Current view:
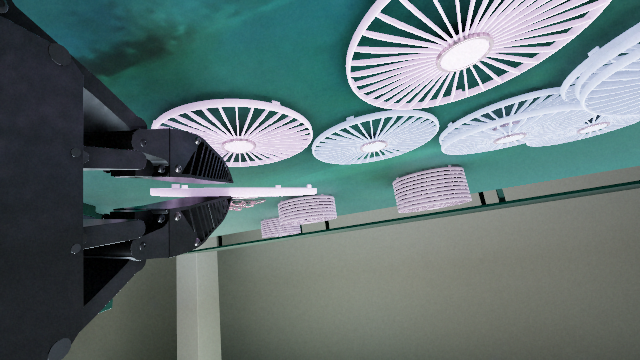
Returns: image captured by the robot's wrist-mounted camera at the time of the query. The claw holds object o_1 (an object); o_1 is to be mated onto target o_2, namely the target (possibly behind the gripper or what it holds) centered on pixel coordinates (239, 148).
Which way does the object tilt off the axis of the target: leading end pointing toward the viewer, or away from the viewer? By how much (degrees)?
Toward, 14 deg

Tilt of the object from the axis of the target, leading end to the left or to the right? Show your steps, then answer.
Leading end at (240, 184)
10 mm back along its center line: (240, 195)
If it were straight, that would be at (241, 195)
The difference has a component of 0.8 px to the left
At about 1.13 px/mm, that's 0.8 / 1.13 = 0.7 mm
Its tail end leans asin(0.7 / 10) = 4° that way, so its leading end points to the right
Final answer: Right
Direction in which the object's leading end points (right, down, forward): [0.00, -1.00, 0.03]
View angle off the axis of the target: 68 deg
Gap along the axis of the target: 34.8 mm
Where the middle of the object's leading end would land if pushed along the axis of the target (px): (238, 149)
